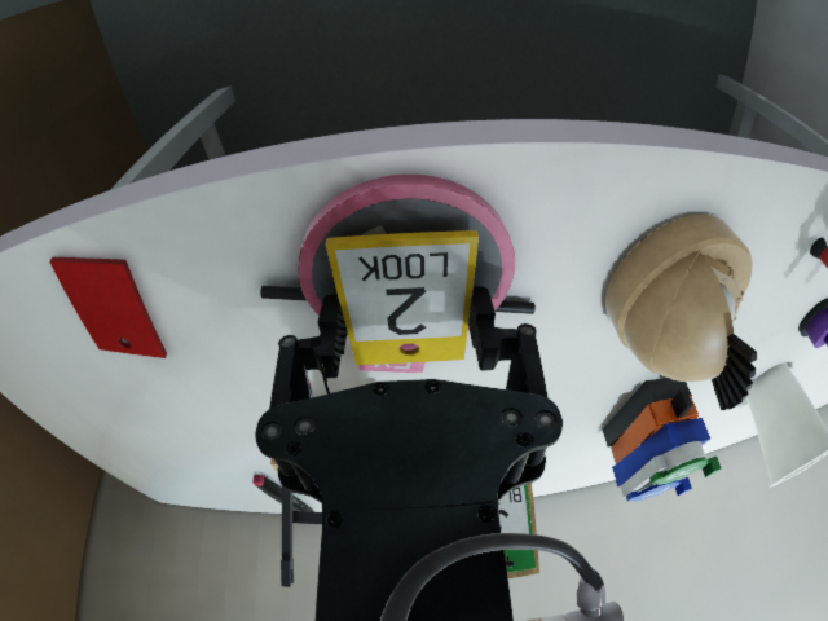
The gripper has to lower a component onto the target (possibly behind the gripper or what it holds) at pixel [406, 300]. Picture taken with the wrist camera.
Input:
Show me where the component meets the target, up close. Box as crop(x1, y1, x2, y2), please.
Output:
crop(220, 20, 600, 400)
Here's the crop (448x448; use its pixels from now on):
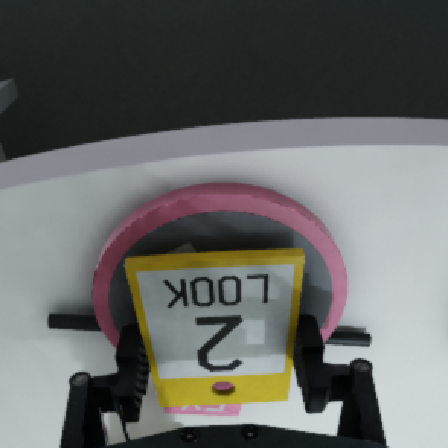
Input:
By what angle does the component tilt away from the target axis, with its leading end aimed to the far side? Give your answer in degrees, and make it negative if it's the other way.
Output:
-1
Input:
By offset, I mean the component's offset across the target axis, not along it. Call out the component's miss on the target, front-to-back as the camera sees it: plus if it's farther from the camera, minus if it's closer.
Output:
-6.1 mm
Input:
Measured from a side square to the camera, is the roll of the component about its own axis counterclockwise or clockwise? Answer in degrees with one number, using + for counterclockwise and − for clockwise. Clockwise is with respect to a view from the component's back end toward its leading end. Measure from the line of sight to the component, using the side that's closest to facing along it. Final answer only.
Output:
1
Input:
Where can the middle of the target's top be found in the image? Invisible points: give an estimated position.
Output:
(219, 331)
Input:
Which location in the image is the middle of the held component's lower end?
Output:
(219, 336)
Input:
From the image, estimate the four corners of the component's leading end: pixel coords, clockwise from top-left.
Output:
(125, 256), (302, 247), (286, 393), (160, 399)
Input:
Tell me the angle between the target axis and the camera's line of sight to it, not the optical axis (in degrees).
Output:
46
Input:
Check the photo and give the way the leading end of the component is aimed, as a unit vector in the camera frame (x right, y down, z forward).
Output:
[-0.04, -0.75, 0.66]
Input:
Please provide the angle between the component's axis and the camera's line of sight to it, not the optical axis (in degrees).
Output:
48
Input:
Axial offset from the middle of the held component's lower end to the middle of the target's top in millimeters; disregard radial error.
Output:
8.4 mm
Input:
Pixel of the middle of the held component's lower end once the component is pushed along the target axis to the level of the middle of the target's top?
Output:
(218, 320)
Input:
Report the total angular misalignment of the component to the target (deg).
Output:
2
